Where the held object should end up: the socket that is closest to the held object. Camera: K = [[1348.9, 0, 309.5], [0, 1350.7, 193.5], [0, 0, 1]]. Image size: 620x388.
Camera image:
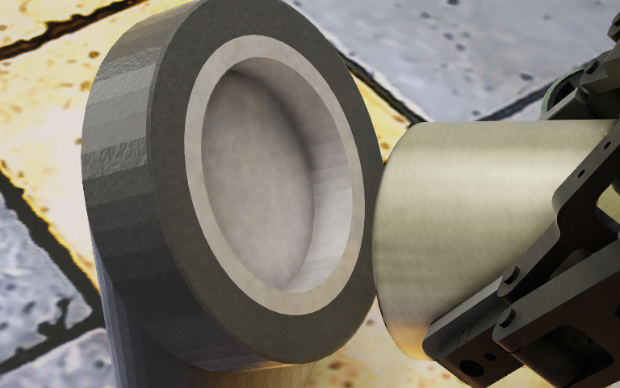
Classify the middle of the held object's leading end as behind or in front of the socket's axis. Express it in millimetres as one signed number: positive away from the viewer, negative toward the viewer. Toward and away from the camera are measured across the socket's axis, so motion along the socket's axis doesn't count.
+21.5
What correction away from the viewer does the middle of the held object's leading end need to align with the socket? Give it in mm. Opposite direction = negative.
-21.5
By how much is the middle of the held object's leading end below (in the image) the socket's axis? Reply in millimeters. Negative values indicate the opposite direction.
+27.7
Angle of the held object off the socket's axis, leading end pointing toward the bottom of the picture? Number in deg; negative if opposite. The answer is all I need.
-12
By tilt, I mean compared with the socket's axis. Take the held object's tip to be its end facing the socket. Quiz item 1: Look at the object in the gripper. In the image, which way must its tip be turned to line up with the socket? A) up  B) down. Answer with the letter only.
B
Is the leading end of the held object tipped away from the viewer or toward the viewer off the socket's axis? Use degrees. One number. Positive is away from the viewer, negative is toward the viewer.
-7
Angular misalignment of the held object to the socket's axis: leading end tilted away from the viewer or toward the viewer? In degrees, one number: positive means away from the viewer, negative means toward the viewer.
-7
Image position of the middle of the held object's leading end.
[421, 240]
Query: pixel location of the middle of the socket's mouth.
[281, 173]
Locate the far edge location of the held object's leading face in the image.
[465, 225]
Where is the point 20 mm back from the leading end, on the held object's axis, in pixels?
[485, 242]
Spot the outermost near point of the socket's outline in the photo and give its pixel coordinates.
[205, 186]
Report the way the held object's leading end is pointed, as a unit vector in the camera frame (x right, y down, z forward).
[-0.88, -0.01, 0.48]
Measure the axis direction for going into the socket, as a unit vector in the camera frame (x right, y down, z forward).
[-0.79, 0.18, 0.59]
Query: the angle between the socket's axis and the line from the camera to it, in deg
53°
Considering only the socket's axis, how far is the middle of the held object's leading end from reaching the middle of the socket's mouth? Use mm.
28.7 mm
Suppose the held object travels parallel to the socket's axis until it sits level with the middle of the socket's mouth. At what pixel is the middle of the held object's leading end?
[342, 255]
